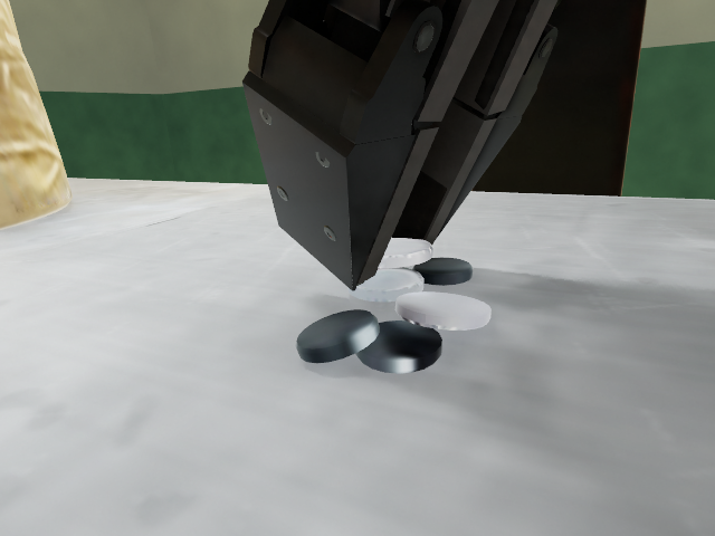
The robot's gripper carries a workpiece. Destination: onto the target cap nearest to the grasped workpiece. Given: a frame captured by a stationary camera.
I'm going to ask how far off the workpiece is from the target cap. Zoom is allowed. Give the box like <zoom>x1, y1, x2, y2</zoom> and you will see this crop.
<zoom>330, 200, 490, 360</zoom>
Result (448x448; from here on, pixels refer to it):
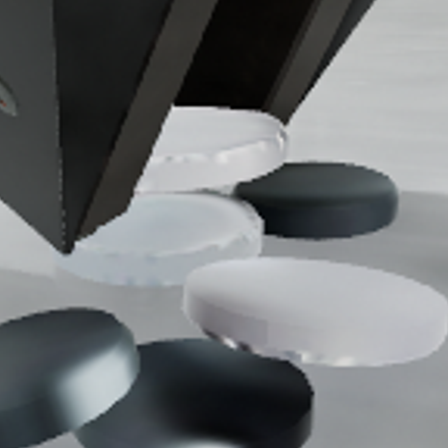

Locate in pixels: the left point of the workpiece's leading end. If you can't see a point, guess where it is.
[64, 168]

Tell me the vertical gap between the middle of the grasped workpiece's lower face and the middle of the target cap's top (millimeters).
6 mm

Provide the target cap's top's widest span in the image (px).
215 px

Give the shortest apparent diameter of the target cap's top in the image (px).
73 px

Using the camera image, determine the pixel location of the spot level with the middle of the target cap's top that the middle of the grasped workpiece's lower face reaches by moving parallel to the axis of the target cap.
[177, 227]

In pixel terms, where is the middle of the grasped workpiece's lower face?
[175, 160]

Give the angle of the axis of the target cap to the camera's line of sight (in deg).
70°

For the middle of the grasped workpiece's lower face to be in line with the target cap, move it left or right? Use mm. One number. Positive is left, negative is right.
+2

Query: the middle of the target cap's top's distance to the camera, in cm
11.4 cm

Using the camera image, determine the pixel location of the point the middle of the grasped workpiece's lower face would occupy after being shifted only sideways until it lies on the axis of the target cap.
[152, 151]

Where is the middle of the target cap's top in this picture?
[154, 216]

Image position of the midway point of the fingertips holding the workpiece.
[83, 83]

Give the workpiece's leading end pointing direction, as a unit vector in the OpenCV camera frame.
[0.09, 0.96, 0.27]

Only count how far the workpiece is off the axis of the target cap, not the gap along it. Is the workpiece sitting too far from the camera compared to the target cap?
No

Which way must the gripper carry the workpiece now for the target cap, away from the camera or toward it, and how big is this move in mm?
Away from the camera, 3 mm.

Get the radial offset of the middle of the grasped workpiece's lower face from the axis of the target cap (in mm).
4 mm
